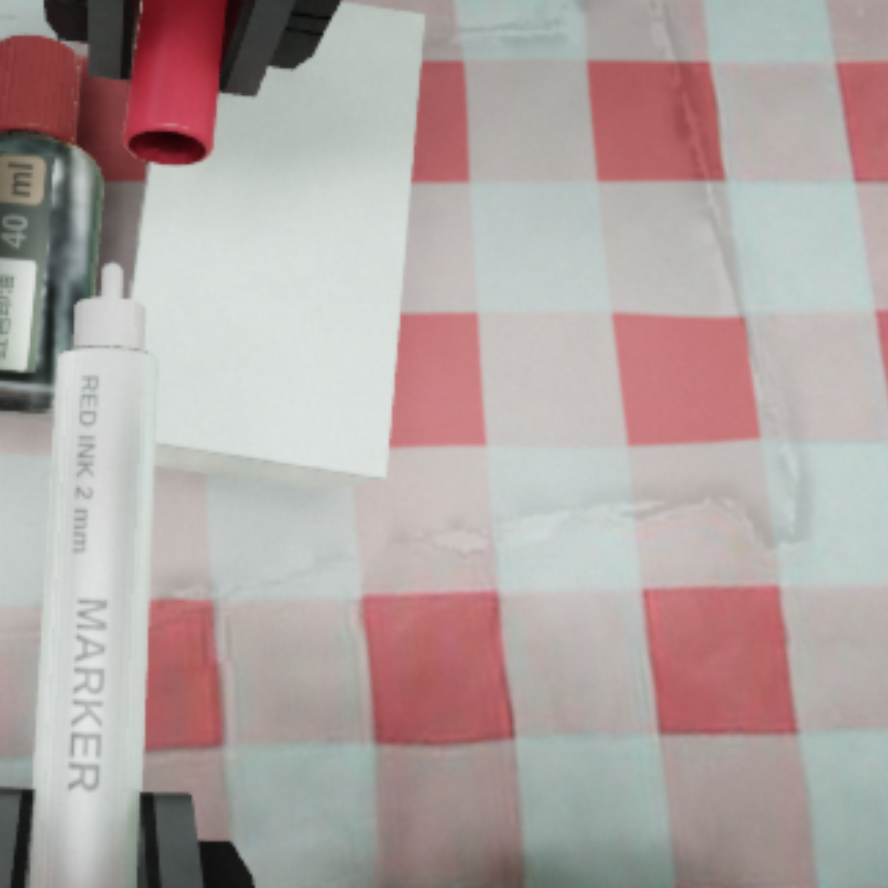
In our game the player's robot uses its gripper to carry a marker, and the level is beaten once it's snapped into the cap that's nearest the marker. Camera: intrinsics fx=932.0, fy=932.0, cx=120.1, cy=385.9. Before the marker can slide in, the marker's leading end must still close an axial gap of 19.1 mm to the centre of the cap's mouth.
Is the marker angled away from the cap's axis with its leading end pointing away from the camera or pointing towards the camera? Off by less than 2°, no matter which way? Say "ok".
ok
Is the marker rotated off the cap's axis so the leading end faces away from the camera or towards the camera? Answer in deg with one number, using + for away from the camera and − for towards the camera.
+1
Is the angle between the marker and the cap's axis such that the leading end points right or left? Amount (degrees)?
Left, 4°
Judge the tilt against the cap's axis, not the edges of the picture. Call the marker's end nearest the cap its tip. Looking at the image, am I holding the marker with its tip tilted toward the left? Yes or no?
Yes
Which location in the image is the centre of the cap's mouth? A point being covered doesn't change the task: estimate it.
[167, 148]
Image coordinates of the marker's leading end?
[112, 263]
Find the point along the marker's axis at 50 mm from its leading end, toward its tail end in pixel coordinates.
[95, 606]
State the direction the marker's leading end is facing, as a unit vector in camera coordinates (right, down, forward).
[0.05, -0.98, 0.19]
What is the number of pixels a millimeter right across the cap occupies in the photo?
6.5
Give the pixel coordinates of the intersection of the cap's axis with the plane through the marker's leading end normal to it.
[152, 268]
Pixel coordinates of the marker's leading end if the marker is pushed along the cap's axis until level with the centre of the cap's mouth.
[128, 143]
